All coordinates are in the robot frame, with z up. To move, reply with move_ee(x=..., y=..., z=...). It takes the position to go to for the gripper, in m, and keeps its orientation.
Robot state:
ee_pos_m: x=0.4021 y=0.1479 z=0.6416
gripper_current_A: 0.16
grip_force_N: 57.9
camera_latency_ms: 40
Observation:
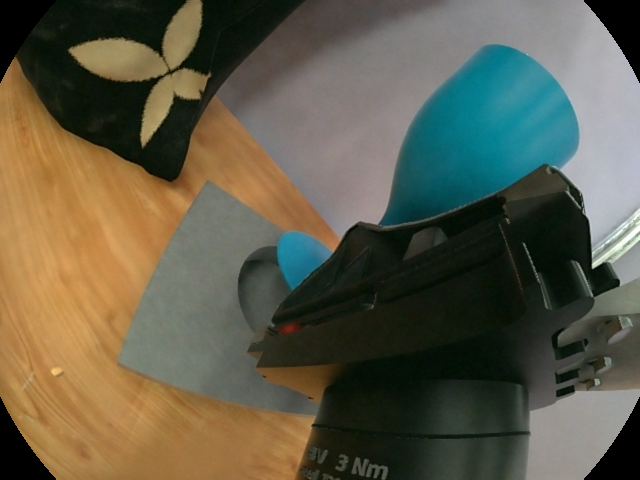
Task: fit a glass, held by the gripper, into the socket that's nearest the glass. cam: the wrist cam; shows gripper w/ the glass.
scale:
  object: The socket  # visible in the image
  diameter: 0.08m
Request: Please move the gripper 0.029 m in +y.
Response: move_ee(x=0.4021, y=0.1769, z=0.6416)
